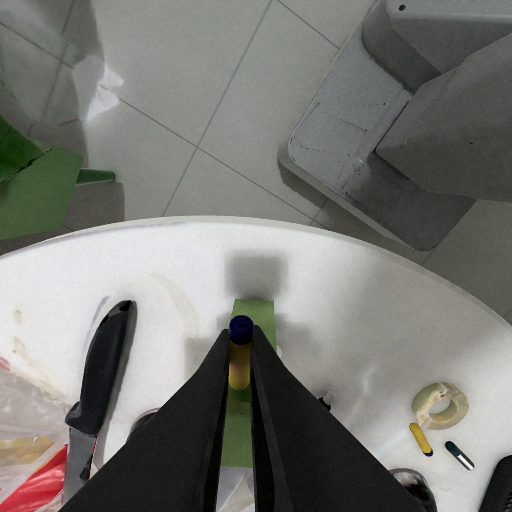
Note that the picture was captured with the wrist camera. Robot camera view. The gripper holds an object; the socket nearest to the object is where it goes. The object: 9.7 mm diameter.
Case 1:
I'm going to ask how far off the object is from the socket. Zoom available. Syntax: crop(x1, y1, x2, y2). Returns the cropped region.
crop(170, 280, 300, 410)
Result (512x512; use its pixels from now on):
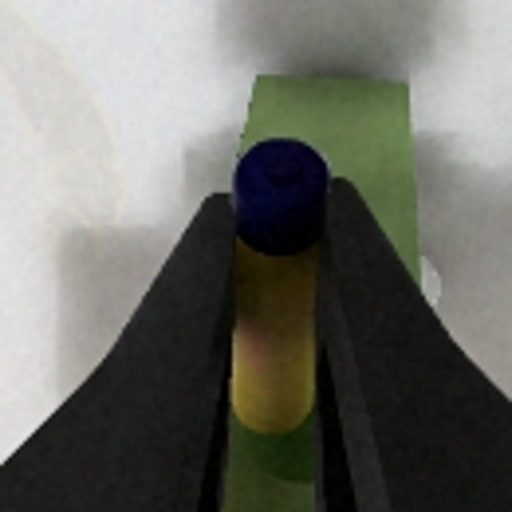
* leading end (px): (272, 397)
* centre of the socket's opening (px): (306, 429)
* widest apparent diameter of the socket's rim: 129 px
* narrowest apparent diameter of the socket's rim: 100 px
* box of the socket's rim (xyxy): [241, 382, 370, 483]
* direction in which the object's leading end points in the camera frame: [-0.06, 0.81, 0.58]
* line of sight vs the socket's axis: 46°
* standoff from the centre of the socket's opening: 4 mm
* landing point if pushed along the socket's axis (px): (271, 424)
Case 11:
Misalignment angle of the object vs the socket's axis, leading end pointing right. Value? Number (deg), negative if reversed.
-1
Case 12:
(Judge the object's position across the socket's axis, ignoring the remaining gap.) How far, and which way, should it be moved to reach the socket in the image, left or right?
4 mm right
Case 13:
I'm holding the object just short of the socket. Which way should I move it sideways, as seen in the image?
Right.
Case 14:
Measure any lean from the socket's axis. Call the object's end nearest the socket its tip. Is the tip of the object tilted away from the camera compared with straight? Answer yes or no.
yes
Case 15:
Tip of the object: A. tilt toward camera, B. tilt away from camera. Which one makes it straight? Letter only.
A
